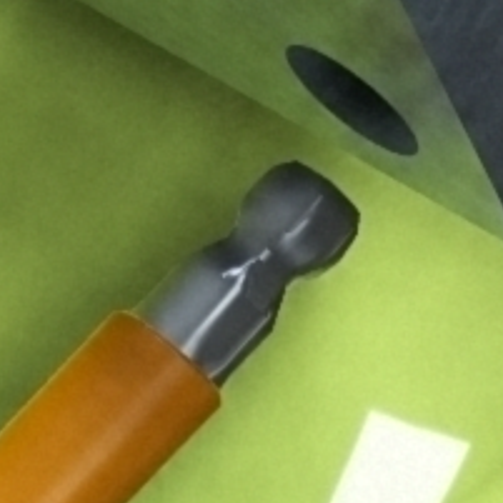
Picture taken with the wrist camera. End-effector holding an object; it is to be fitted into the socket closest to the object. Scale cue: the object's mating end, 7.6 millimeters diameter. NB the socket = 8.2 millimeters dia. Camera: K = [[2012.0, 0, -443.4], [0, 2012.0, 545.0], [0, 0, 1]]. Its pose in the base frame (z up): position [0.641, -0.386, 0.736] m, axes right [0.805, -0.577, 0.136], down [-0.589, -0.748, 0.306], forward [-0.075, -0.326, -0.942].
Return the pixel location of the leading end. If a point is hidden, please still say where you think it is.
(327, 189)
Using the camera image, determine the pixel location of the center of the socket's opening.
(351, 100)
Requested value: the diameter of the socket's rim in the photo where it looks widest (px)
167 px
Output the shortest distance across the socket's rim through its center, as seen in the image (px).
45 px
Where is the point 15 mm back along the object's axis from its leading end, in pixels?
(126, 400)
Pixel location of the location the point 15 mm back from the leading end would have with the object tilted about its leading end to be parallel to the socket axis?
(129, 402)
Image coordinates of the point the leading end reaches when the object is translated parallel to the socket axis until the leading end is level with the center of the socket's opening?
(360, 154)
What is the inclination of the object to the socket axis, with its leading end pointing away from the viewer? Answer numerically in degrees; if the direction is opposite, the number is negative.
0
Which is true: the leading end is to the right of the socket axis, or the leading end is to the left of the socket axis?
right
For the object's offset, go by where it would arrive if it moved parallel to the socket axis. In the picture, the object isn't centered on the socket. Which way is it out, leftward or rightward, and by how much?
Rightward, 2 mm
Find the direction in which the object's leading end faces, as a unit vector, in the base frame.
[0.98, 0.21, 0.01]
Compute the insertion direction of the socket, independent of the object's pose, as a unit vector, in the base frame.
[0.97, 0.22, 0.00]
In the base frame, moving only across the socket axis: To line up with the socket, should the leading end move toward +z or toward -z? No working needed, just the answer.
+z
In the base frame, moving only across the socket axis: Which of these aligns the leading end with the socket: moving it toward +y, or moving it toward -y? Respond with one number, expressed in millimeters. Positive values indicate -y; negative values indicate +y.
-5
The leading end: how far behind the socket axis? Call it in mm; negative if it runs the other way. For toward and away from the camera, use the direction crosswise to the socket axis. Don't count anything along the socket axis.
7
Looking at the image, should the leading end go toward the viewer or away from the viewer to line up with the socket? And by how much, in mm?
toward, 7 mm
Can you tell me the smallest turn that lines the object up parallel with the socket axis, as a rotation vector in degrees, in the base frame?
[0, 1, 1]
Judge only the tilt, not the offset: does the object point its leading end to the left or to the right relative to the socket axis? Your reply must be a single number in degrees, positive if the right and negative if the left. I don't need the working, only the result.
1
